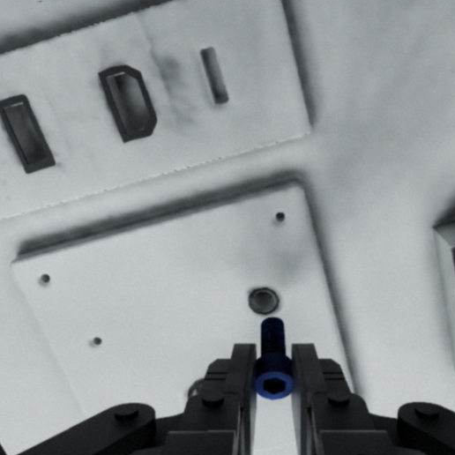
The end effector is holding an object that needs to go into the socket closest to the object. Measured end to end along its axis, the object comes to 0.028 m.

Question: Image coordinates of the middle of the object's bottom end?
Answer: (272, 324)
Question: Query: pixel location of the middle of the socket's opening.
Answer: (263, 301)
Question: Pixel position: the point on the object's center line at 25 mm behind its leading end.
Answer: (274, 378)
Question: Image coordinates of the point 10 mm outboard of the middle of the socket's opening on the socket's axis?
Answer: (263, 313)
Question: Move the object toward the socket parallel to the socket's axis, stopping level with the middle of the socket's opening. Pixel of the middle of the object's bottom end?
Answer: (272, 305)
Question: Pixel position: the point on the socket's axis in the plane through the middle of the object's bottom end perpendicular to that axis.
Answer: (263, 320)
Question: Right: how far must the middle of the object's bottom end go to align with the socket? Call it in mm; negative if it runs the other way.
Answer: -3.3
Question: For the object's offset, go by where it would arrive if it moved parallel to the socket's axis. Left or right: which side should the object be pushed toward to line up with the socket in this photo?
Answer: left
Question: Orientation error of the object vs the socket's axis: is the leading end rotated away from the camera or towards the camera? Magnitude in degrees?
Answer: Towards, 12 deg
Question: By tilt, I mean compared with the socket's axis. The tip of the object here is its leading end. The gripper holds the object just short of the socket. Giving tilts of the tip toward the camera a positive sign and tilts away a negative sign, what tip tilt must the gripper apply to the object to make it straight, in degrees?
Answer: -12°
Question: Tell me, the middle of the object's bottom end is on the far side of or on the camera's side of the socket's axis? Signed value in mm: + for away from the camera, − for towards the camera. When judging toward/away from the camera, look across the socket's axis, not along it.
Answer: 1.6
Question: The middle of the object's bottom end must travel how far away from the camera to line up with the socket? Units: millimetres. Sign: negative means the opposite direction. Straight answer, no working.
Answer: -1.6
